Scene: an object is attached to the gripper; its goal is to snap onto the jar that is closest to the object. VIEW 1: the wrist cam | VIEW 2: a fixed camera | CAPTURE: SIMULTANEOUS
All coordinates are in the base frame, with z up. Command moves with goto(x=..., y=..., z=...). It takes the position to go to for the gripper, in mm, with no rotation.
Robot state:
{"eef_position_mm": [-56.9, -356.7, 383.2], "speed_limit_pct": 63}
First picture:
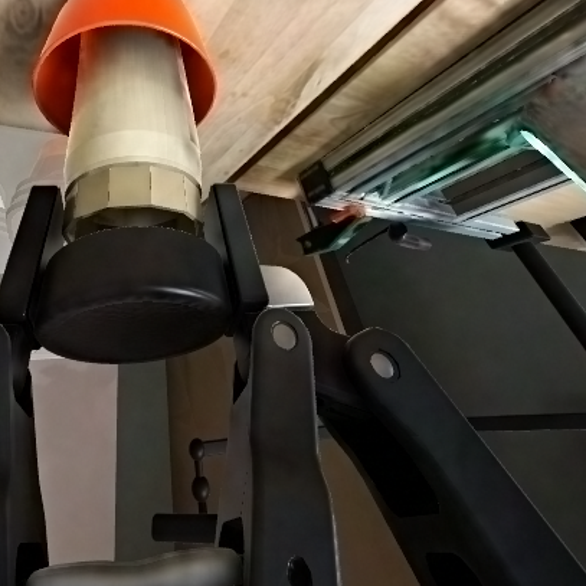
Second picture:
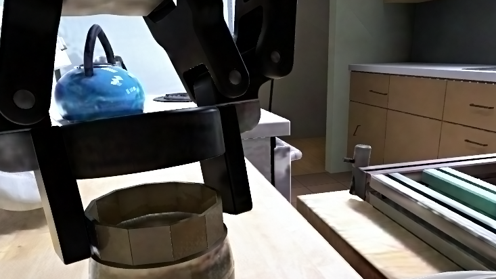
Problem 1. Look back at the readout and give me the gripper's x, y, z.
[-56.9, -356.7, 383.2]
